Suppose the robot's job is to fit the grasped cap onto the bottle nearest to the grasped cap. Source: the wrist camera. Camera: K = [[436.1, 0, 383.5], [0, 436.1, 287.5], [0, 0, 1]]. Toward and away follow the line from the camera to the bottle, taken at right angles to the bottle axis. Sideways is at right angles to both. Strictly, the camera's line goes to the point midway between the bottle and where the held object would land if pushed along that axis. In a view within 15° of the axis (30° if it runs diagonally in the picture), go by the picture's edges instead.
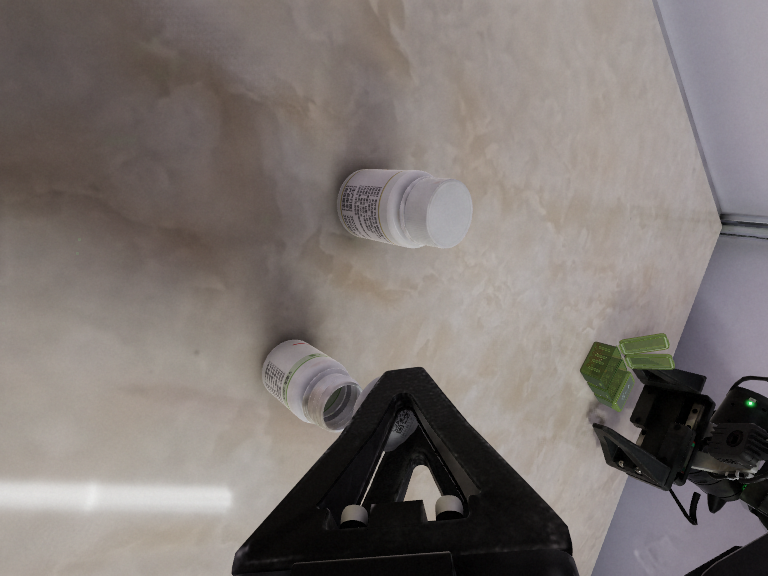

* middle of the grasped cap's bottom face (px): [378, 405]
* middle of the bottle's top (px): [343, 407]
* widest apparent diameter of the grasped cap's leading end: 71 px
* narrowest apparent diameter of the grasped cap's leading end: 42 px
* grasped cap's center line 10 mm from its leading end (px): [397, 418]
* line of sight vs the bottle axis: 45 deg
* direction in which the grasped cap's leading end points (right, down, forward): [-0.67, -0.26, 0.70]
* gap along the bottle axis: 18.6 mm
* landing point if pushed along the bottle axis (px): [350, 386]
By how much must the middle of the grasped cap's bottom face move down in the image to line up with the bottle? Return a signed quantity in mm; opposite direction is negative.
8.4
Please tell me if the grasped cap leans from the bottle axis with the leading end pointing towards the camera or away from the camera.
towards
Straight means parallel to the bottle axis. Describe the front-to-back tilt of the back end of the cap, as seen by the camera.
Leaning away from the camera
